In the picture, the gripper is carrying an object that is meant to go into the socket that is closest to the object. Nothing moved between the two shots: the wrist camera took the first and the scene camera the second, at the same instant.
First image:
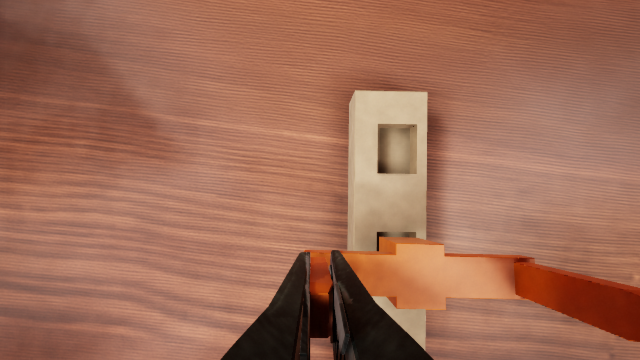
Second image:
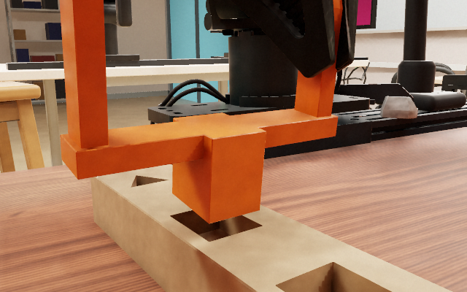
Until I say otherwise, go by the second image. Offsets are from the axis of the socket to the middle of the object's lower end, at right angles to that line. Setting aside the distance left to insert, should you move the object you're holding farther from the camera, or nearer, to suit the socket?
Nearer

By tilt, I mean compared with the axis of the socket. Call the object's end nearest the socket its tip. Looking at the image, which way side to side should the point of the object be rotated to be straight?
Right

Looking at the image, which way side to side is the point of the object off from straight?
Left

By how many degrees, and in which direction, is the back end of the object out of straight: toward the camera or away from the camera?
6°, toward the camera

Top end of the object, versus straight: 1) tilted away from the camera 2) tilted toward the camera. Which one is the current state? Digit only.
2

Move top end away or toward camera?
away
